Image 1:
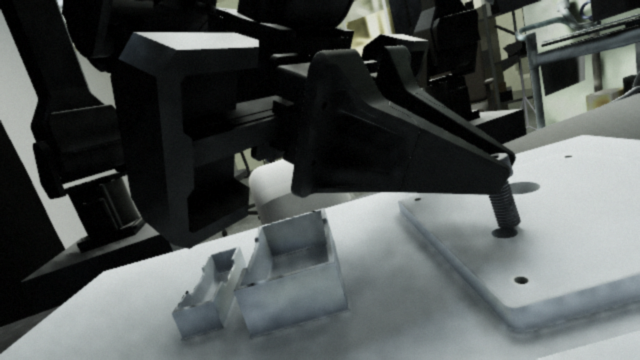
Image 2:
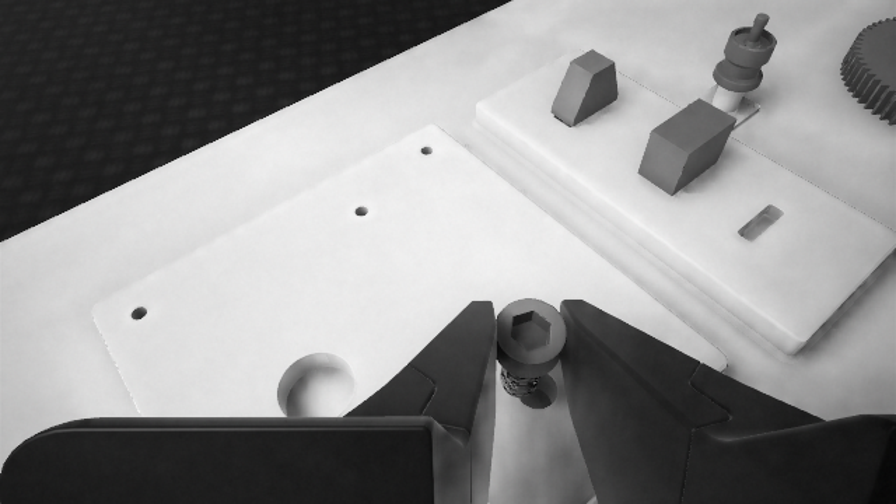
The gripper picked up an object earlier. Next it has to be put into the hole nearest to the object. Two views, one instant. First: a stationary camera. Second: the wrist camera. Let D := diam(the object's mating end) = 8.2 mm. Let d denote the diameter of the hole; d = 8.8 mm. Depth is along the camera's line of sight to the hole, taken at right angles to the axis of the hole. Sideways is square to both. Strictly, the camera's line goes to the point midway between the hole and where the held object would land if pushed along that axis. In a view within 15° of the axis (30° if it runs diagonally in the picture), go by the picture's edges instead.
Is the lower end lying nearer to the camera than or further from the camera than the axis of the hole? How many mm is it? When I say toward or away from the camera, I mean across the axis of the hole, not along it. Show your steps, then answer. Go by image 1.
Image 1: lower end at [509, 223], hole at [504, 232]
Image 2: lower end at [518, 378], hole at [536, 388]
Let g be the gap along the axis, d the offset away from image 1's camera, and s the offset to the right in image 1
s ≈ 2.2 mm
In image 1 it looks 3.3 mm out along the axis: 0.89 g + 0.46 d = 3.3
In image 2 it looks -4.3 mm across the axis (right is positive): -0.89 d - 0.46 s = -4.3
Solving: g = 1.8 mm, d = 3.7 mm
Answer: 3.7 mm further
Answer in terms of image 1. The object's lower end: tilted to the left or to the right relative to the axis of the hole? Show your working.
Lower end at [509, 223]
10 mm back along its center line: [502, 201]
If it were straight, that would be at [505, 200]
The difference has a component of 3.6 px to the left
At about 2.92 px/mm, that's 3.6 / 2.92 = 1.2 mm
Its back end leans asin(1.2 / 10) = 7° that way, so its lower end points to the right
Answer: right
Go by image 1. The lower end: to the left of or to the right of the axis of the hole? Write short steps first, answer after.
Lower end at [509, 223], hole at [504, 232]
Gap along the axis ≈ 1.9 mm
Pushed straight in, it lands at [510, 228]
Its miss has a component of 6.4 px to the right
Scale that way ≈ 2.89 px/mm
Offset = 6.4 / 2.89 = 2.2 mm
Answer: right
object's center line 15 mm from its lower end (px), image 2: [524, 355]
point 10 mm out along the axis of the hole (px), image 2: [541, 368]
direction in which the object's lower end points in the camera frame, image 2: [0.03, 0.51, 0.86]
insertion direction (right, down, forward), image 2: [0.03, 0.61, 0.79]
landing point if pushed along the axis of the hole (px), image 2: [518, 382]
